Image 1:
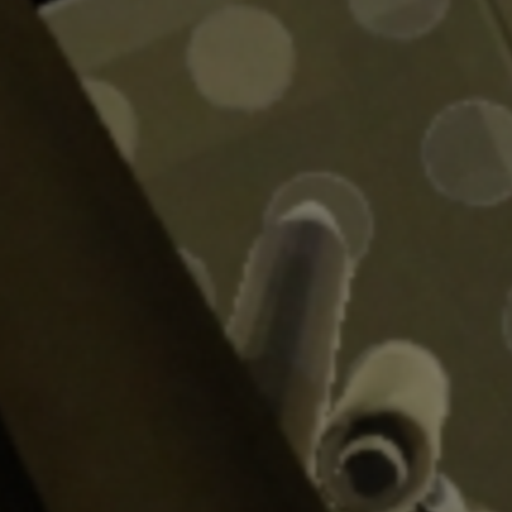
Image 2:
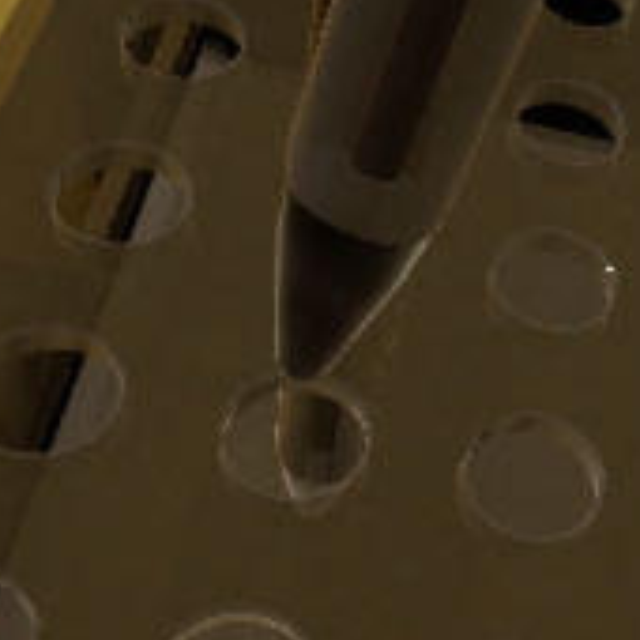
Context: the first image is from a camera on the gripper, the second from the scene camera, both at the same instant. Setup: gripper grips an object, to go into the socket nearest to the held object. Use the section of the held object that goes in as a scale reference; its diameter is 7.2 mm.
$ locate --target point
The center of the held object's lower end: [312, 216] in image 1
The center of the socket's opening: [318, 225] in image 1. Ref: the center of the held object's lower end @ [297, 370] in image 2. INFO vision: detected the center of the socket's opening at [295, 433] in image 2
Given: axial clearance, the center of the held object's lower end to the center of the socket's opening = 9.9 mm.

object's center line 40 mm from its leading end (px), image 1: [279, 351]
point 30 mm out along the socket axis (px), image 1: [307, 207]
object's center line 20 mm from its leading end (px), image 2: [390, 125]
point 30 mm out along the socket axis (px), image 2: [303, 166]
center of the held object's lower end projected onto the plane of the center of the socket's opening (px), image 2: [295, 438]
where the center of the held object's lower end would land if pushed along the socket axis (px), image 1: [316, 222]
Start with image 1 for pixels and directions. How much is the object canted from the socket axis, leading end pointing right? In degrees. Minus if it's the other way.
+2
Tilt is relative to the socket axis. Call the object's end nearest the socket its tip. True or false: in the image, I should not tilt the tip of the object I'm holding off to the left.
False
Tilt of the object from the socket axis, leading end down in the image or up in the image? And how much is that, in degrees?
up, 22°
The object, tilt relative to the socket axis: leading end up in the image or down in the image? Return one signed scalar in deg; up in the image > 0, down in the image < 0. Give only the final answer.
+22
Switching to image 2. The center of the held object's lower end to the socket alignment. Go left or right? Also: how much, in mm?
0 mm
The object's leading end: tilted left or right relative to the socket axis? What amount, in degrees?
left, 14°
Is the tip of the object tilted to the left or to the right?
The tip is tilted to the left.
